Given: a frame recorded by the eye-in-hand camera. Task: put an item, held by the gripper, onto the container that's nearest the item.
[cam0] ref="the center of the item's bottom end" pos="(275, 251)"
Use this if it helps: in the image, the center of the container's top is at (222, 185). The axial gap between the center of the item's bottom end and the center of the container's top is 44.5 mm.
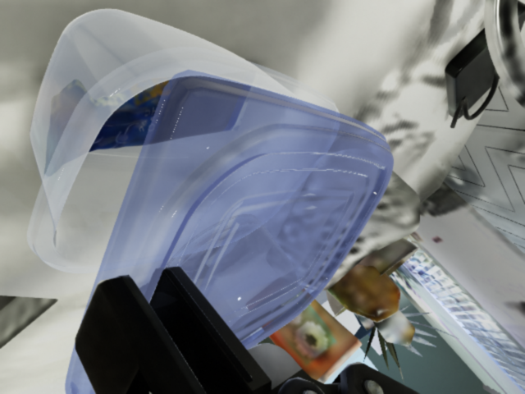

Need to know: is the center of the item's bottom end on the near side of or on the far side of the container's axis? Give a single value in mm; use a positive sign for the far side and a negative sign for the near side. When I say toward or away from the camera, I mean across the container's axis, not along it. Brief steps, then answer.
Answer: Leading end at (275, 251), container at (222, 185)
Gap along the axis ≈ 44.5 mm
Pushed straight on, it lands at (219, 178)
Its miss has a component of 7.1 px to the near side
Scale that way ≈ 1.04 px/mm
Offset = 7.1 / 1.04 = 6.8 mm
=> -6.8
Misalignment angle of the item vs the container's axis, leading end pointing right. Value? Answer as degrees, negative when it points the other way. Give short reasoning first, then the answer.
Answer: Leading end at (275, 251)
10 mm back along its center line: (293, 265)
If it were straight, that would be at (290, 269)
The difference has a component of 4.9 px right
At about 2.45 px/mm, that's 4.9 / 2.45 = 2.0 mm
Its tail end leans asin(2.0 / 10) = 12° that way, so its leading end points left
=> -12
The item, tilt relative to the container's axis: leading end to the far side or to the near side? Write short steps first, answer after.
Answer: Leading end at (275, 251)
10 mm back along its center line: (293, 265)
If it were straight, that would be at (290, 269)
The difference has a component of 0.6 px to the near side
At about 0.53 px/mm, that's 0.6 / 0.53 = 1.1 mm
Its tail end leans asin(1.1 / 10) = 6° that way, so its leading end points to the far side
=> far side
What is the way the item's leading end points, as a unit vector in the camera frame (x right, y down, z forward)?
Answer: [-0.70, -0.53, 0.48]
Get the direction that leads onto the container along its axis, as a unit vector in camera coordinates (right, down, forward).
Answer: [-0.58, -0.71, 0.40]
